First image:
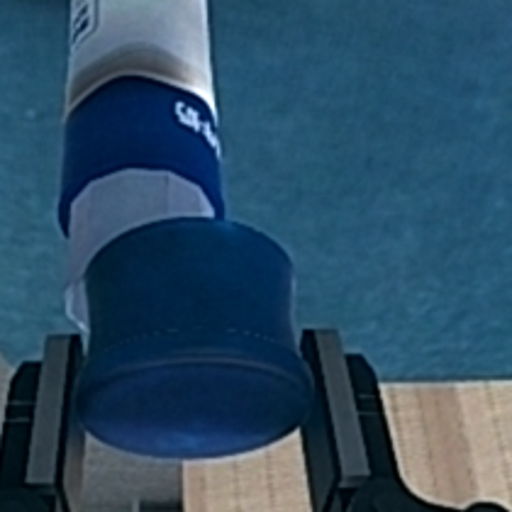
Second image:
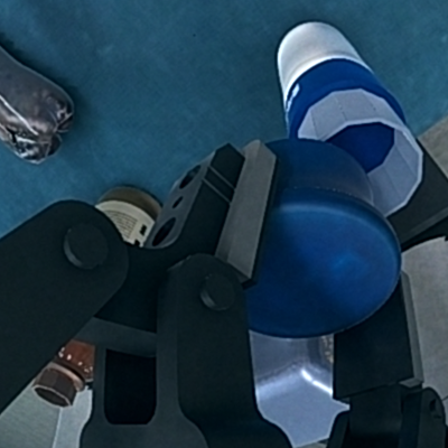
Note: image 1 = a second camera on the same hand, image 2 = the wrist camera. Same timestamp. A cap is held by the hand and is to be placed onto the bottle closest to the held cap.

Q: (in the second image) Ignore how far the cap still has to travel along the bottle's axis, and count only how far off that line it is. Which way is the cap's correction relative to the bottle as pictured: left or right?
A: Right
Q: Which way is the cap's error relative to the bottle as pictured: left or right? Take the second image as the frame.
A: Left
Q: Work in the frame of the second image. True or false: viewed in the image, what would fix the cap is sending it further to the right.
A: True
